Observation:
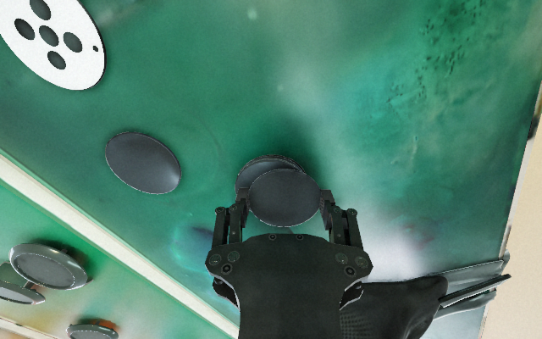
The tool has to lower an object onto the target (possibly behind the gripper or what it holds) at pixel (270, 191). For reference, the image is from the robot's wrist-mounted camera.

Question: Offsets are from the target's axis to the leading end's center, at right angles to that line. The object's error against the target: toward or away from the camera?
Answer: Away
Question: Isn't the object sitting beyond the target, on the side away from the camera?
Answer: Yes
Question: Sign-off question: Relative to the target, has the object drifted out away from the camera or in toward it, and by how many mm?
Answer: Out away from the camera, 4.9 mm
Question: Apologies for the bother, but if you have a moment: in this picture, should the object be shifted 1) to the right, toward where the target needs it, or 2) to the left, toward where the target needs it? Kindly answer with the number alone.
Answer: 2
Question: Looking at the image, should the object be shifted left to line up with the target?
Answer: Yes
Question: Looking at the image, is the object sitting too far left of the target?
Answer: No
